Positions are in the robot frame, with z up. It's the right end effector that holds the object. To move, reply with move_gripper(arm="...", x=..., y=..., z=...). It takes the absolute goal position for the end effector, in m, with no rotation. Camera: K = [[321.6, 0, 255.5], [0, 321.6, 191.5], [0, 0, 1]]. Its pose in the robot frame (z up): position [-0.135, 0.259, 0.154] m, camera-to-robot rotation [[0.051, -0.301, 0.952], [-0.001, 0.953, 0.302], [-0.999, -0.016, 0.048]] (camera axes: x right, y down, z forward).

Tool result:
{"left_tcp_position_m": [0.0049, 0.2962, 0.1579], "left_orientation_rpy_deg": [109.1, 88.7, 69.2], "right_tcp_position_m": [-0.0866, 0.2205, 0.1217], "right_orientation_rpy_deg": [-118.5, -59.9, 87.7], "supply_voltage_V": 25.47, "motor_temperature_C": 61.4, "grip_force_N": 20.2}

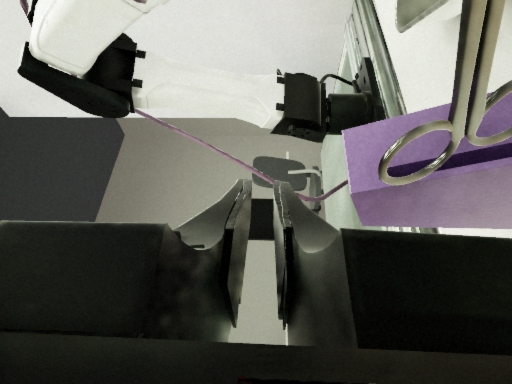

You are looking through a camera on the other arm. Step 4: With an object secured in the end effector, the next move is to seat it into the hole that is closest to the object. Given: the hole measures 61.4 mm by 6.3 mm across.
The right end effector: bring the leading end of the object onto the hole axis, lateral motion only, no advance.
move_gripper(arm="right", x=-0.0834, y=0.2166, z=0.1196)
